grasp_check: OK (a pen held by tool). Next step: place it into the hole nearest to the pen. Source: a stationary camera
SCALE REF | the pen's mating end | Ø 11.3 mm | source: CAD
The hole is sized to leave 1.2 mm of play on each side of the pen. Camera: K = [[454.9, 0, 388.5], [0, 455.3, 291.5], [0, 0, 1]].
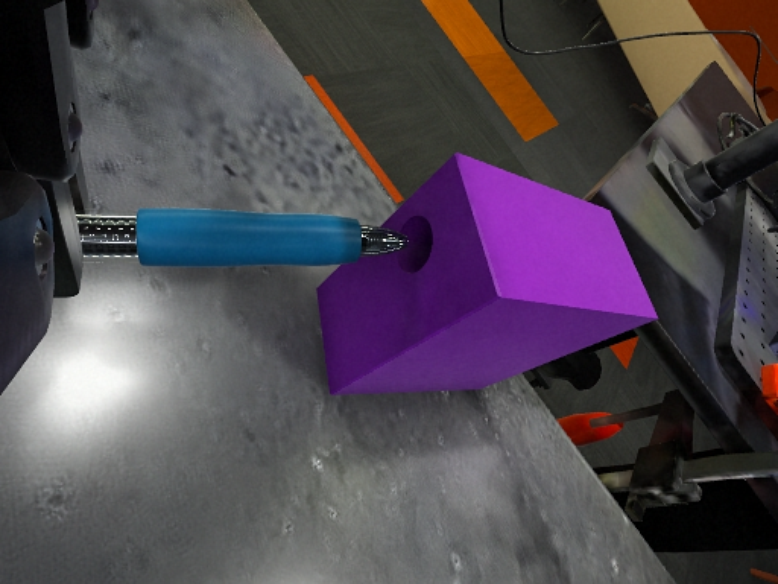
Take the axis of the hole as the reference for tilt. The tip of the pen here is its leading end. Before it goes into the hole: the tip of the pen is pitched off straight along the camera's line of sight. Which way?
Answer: Toward the lens
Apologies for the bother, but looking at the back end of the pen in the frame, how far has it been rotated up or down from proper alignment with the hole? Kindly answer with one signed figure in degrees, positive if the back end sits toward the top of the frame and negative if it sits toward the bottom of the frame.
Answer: -10°
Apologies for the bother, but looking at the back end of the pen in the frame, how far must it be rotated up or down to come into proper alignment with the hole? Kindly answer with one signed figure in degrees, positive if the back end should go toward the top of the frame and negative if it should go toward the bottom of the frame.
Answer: +10°
